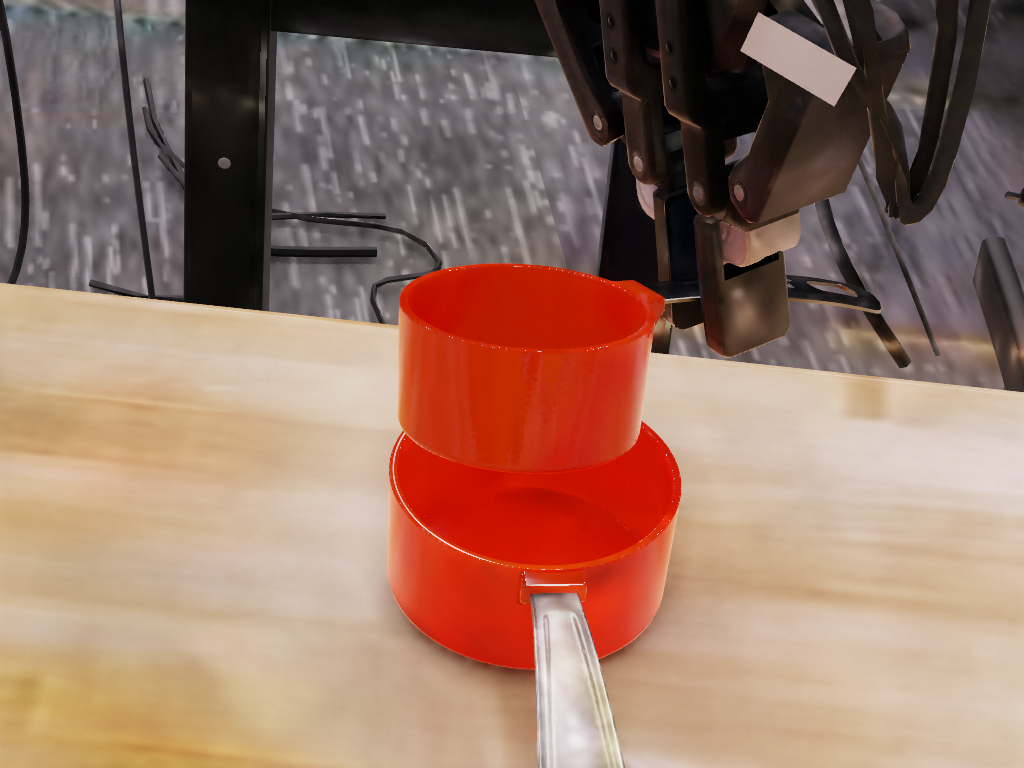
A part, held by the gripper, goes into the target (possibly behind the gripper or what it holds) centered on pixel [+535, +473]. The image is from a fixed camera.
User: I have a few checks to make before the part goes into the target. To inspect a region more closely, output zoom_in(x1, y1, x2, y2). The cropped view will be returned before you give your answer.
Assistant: zoom_in(80, 158, 690, 768)
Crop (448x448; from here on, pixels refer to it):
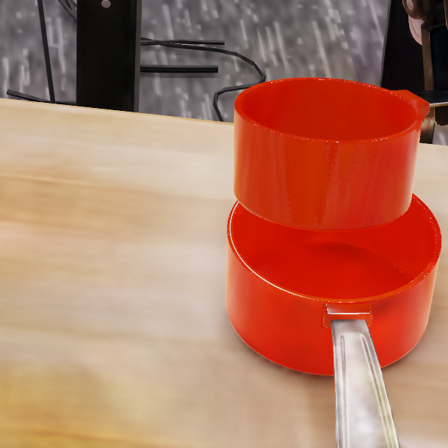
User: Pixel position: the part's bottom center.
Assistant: (321, 198)
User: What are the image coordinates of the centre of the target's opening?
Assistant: (334, 231)
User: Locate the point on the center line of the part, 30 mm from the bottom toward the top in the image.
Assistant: (328, 114)
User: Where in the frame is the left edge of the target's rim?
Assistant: (232, 221)
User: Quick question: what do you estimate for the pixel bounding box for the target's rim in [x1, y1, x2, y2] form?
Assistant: [233, 169, 435, 298]
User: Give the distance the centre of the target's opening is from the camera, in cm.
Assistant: 65.8 cm
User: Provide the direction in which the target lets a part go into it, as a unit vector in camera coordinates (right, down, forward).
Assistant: [-0.07, 0.80, 0.60]
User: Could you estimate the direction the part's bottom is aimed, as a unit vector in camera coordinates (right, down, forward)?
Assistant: [-0.07, 0.93, 0.37]
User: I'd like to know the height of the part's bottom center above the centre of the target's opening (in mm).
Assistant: 11 mm
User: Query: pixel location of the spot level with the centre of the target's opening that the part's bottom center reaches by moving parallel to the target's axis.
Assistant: (319, 223)
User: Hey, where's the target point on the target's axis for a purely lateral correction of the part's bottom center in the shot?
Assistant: (337, 206)
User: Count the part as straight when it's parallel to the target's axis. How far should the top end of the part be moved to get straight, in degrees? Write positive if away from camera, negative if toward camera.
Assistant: -15.4°
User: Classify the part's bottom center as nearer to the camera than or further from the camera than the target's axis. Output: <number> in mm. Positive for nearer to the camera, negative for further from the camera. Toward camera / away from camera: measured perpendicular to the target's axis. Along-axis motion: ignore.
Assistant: -3
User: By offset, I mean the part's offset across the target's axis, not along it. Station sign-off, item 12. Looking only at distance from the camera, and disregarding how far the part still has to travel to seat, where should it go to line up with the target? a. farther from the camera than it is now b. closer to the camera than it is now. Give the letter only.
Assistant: b
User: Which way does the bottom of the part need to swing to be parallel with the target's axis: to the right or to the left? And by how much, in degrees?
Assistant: left, 1.2 degrees
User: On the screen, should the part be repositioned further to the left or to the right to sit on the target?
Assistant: It should be repositioned further to the right.
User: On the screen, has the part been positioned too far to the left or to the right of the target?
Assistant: It has been positioned too far to the left.
